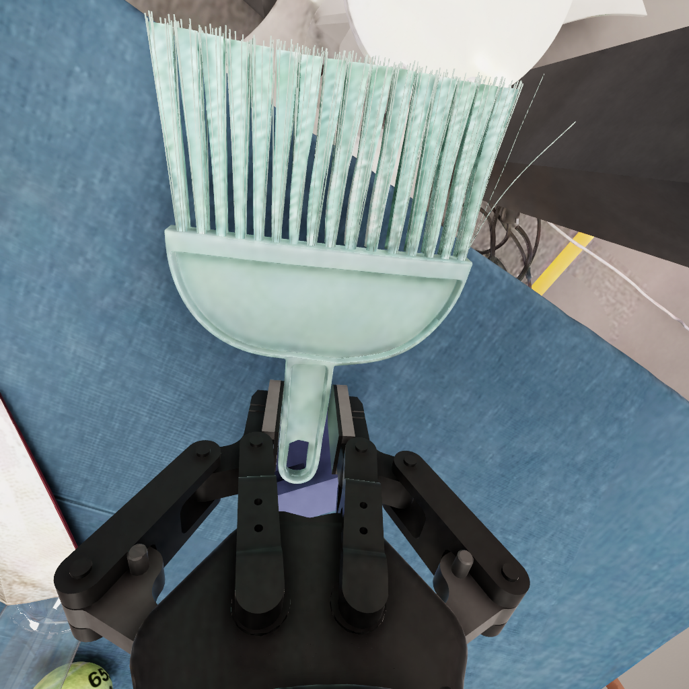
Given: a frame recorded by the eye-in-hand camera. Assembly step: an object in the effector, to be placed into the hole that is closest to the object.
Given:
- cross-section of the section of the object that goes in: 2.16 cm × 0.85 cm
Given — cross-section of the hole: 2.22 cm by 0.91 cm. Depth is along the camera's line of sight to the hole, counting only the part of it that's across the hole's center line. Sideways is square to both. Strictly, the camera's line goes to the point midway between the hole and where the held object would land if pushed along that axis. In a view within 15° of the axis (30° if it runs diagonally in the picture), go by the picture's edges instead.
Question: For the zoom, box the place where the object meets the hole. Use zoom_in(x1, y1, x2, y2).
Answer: zoom_in(160, 380, 340, 560)
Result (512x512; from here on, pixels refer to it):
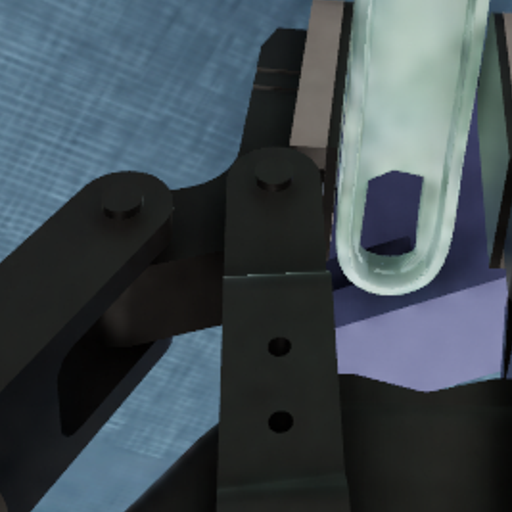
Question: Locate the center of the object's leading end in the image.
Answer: [387, 281]
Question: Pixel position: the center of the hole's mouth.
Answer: [359, 266]
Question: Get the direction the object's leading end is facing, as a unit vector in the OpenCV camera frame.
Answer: [-0.13, 0.87, 0.48]
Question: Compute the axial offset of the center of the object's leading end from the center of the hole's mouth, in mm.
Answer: 2.0
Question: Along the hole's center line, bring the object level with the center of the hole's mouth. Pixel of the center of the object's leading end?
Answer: [390, 288]
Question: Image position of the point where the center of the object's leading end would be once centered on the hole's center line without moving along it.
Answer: [355, 259]
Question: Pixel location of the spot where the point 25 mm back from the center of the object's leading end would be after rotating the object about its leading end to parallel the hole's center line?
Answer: [342, 186]
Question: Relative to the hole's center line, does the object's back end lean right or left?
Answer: right
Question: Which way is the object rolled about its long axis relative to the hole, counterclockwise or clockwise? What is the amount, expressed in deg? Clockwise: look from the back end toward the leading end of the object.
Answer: 2° clockwise
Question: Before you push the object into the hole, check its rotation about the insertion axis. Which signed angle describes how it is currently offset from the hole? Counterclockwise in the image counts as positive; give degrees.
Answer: -2°
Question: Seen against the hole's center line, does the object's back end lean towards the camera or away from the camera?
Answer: towards
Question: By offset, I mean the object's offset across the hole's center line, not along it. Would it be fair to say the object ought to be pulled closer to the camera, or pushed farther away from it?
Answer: pushed
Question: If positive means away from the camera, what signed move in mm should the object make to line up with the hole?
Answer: +10.0 mm
